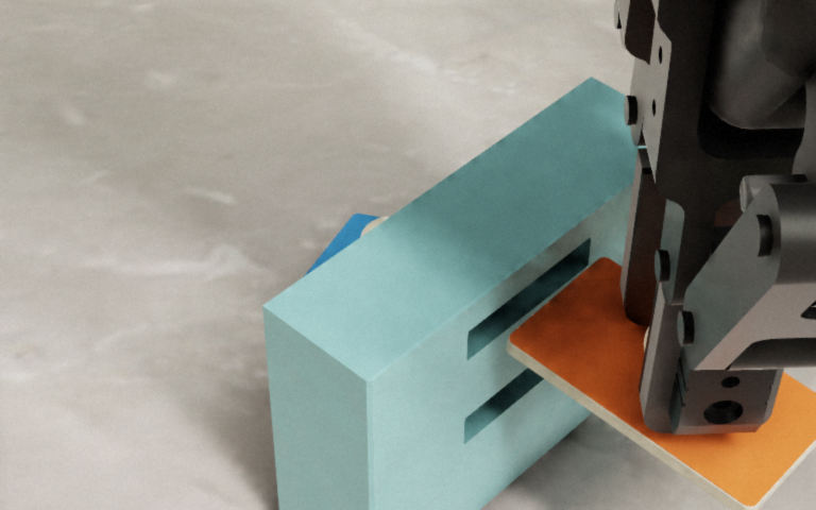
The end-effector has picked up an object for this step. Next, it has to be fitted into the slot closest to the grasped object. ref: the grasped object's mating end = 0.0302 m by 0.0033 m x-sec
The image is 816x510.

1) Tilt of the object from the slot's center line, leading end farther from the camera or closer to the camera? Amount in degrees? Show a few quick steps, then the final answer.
If it were straight, the object would be seen about 65° from end-on
It's seen about 71° from end-on
Its back end leans 71 - 65 = 6° farther from the camera, so its leading end points closer to the camera
Answer: Closer, 6 degrees

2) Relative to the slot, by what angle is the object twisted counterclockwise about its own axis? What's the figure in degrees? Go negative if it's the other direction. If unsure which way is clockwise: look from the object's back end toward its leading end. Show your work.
Across its leading end, its midline runs from [503, 344] to [601, 259]
Matched to the slot, that would run from [503, 345] to [602, 258]
So it's rolled about 2° clockwise
Answer: -2

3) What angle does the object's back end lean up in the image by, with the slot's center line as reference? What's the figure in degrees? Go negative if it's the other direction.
-1

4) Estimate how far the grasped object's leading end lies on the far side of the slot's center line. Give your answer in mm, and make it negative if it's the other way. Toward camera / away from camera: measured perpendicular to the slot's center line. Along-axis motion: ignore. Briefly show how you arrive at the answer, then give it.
Leading end at [553, 300], slot at [530, 297]
Gap along the axis ≈ 2.9 mm
Pushed straight in, it lands at [541, 292]
Its miss has a component of 7.2 px farther from the camera
Scale that way ≈ 2.34 px/mm
Offset = 7.2 / 2.34 = 3.1 mm
Answer: 3.1
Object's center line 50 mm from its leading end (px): [781, 453]
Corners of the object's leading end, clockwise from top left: [504, 338], [603, 253], [600, 265], [502, 350]
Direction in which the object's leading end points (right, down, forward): [-0.75, -0.52, 0.40]
